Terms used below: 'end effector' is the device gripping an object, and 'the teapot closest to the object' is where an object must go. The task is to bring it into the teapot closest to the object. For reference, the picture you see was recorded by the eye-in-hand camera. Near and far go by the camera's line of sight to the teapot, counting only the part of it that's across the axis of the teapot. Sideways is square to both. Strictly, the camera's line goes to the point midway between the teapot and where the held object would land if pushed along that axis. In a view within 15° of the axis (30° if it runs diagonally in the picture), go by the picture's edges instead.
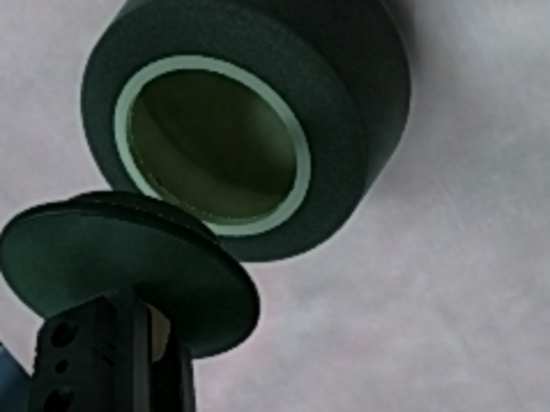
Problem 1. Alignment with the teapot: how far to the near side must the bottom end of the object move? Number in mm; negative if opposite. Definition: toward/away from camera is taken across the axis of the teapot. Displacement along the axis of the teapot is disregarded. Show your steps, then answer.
Leading end at (138, 248), teapot at (207, 152)
Gap along the axis ≈ 42.2 mm
Pushed straight in, it lands at (207, 152)
Its miss has a component of 0.3 px to the far side
Scale that way ≈ 2.79 px/mm
Offset = 0.3 / 2.79 = 0.1 mm
=> +0.1
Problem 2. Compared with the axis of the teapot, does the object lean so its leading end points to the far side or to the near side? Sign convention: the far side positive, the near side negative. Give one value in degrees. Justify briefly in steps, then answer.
If it were straight, the object would be seen about 50° from end-on
It's seen about 57° from end-on
Its tail end leans 57 - 50 = 7° to the far side, so its leading end points to the near side
=> -7
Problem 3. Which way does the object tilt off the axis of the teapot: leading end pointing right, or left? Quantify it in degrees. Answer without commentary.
15° left
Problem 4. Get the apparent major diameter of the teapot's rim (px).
184
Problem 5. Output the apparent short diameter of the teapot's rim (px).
141
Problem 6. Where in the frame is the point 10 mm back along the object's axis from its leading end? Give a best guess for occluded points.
(126, 284)
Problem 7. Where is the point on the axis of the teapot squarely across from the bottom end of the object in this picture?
(138, 248)
